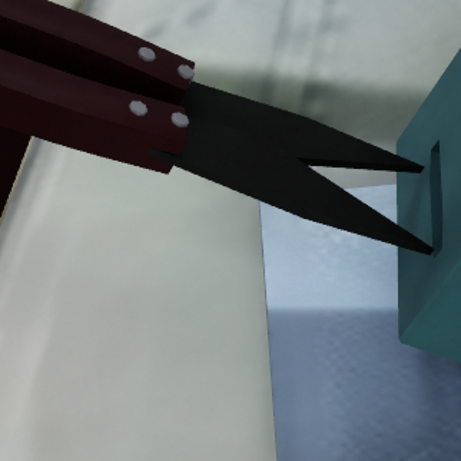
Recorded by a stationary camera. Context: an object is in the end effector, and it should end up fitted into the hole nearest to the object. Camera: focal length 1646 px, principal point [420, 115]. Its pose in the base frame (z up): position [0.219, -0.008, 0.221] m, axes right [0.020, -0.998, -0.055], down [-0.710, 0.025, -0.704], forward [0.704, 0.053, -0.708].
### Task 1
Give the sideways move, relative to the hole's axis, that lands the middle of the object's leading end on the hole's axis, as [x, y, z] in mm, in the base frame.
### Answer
[0.7, -1.4, 2.3]
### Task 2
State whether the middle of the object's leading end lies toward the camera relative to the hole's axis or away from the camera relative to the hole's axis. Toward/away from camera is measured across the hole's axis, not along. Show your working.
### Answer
Leading end at [427, 209], hole at [436, 197]
Gap along the axis ≈ 0.2 mm
Pushed straight in, it lands at [428, 210]
Its miss has a component of 2.9 px away from the camera
Scale that way ≈ 2.07 px/mm
Offset = 2.9 / 2.07 = 1.4 mm
=> away
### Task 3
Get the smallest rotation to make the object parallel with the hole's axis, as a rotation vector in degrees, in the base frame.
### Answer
[0, 0, 0]
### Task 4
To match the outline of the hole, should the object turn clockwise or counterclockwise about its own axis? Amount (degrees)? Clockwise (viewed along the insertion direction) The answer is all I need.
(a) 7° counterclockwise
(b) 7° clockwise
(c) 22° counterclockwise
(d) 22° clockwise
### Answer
b
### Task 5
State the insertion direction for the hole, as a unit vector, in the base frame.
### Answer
[0.00, -0.86, -0.51]
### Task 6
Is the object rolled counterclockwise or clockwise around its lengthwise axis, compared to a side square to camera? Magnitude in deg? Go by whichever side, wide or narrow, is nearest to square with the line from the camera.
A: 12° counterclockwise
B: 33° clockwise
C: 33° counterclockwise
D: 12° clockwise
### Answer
B
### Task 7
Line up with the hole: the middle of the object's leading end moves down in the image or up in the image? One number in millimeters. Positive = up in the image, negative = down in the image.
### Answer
2.4
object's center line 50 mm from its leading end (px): [142, 107]
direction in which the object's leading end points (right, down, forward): [0.89, 0.34, 0.31]
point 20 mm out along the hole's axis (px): [326, 157]
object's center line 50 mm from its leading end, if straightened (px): [143, 106]
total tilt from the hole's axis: 1°
